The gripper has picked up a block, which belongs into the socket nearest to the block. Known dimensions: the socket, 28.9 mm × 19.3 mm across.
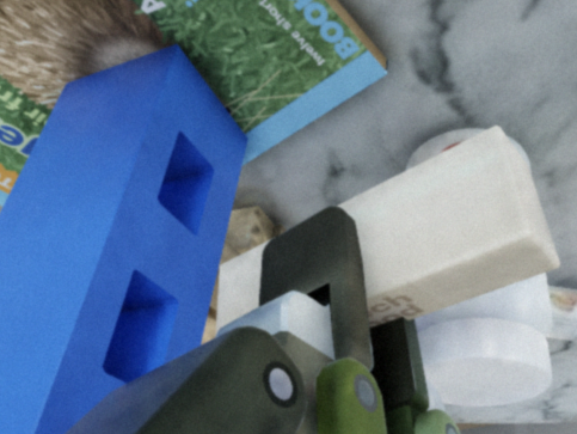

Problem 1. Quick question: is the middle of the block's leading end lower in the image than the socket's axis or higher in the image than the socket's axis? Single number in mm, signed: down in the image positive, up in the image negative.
-0.1

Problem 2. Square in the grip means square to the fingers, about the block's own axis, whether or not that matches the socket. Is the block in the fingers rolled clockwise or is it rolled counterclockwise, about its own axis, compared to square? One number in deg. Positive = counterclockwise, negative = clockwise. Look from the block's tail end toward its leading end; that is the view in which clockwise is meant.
7.4

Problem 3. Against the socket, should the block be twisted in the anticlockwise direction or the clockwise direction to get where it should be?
clockwise

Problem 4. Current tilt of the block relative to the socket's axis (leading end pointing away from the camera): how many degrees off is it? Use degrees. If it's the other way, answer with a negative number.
10.7

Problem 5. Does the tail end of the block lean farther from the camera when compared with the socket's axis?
no

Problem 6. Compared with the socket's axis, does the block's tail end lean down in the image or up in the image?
up

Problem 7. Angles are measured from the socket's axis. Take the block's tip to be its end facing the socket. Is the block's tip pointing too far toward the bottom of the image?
Yes

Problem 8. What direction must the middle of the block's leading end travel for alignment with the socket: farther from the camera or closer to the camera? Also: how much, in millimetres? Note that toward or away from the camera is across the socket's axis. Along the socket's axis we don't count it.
0.3 mm closer
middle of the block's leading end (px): [239, 318]
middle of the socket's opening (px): [144, 332]
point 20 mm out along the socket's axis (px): [207, 323]
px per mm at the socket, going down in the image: 3.8
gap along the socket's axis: 29.5 mm
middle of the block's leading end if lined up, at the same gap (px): [239, 319]
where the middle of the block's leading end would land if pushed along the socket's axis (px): [145, 331]
